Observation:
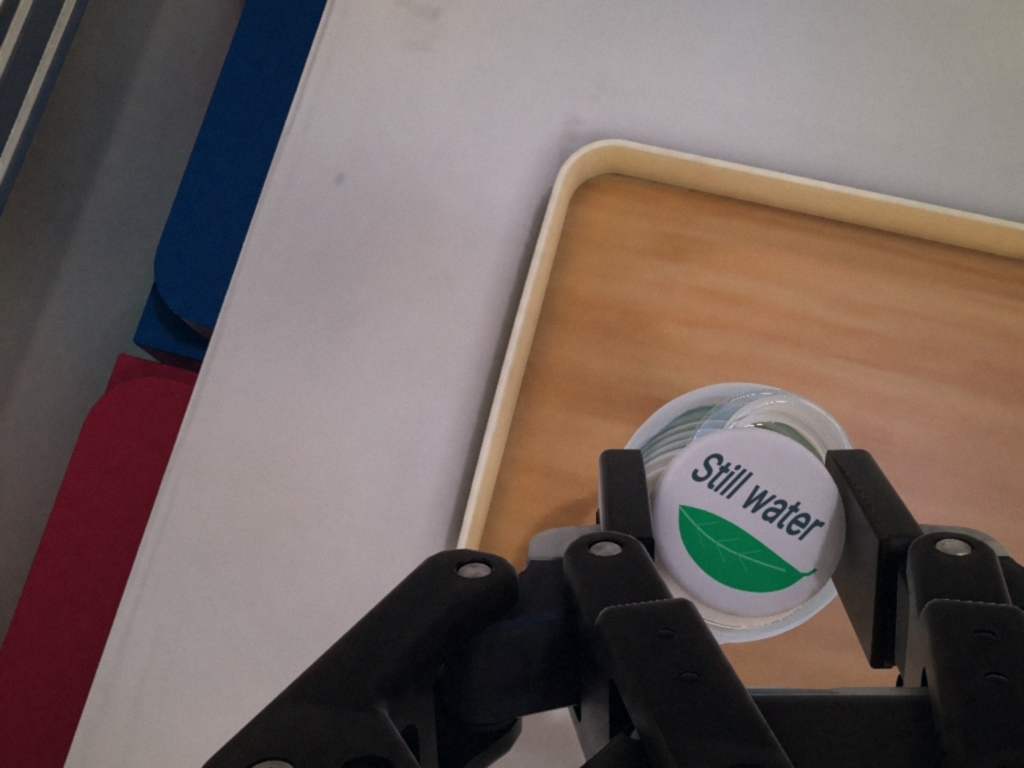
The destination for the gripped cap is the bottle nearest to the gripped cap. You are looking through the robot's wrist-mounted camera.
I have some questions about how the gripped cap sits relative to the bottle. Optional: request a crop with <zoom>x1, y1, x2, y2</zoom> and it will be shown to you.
<zoom>454, 198, 1024, 768</zoom>
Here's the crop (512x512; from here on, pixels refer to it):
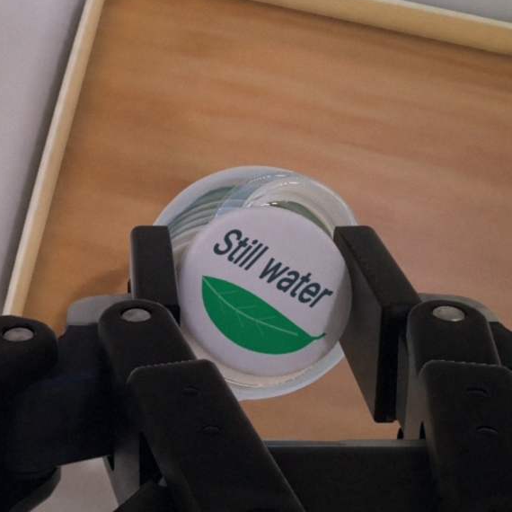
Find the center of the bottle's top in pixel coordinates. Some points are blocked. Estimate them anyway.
(296, 236)
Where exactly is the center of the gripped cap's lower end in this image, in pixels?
(253, 301)
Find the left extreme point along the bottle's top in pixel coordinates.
(234, 236)
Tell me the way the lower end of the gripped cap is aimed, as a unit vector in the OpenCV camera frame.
[0.05, 0.28, 0.96]
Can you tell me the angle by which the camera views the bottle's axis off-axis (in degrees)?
14 degrees
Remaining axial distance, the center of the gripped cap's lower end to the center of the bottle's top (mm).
Can't tell exactly from nearly end-on: probably 0 to 21 mm. A side view would settle it.
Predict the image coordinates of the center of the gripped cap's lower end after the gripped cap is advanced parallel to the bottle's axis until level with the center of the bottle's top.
(247, 306)
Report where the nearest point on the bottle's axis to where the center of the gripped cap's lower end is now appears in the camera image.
(304, 228)
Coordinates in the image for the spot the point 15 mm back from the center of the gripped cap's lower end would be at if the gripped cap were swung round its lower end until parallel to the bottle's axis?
(264, 292)
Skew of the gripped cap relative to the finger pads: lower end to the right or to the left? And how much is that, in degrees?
0 degrees
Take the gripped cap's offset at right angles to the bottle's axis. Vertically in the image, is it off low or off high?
Low
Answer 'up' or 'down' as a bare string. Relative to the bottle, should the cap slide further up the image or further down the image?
up
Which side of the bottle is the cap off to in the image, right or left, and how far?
Left, 11 mm
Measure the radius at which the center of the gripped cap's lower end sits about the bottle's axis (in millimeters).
18 mm
